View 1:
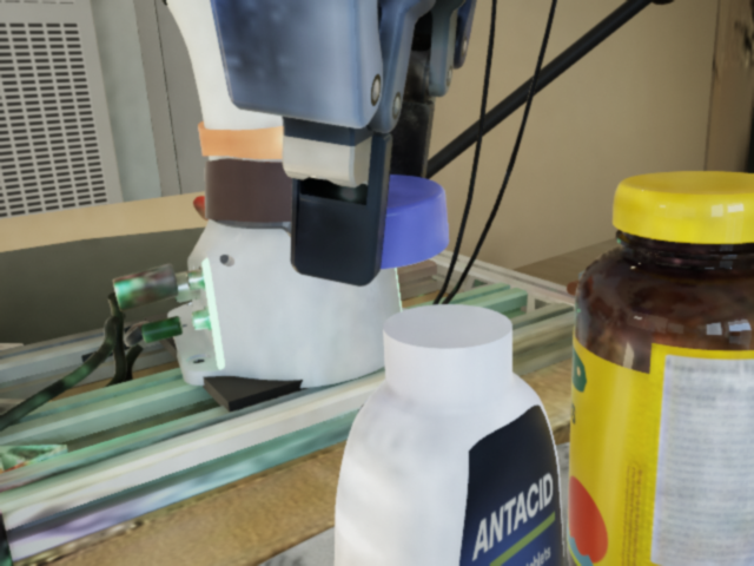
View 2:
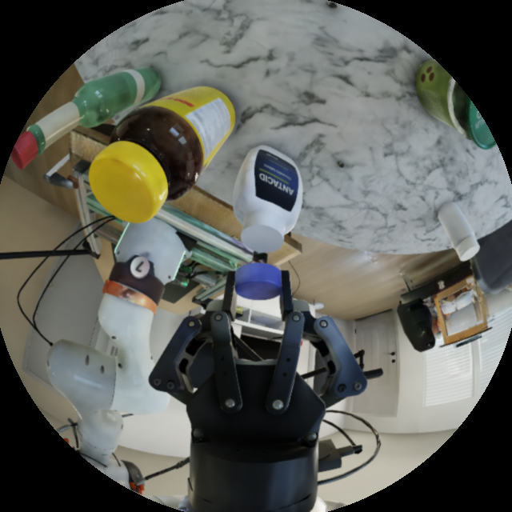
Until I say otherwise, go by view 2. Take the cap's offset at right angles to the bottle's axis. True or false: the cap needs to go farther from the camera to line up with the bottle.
False
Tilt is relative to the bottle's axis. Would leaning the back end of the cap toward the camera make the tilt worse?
Yes
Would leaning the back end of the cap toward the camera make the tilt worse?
Yes
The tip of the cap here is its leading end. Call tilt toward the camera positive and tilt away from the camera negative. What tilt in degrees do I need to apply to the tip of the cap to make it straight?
+2°
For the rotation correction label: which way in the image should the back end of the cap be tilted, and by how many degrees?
Left, 6°
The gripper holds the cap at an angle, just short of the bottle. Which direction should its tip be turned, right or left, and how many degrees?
Right, 6 degrees
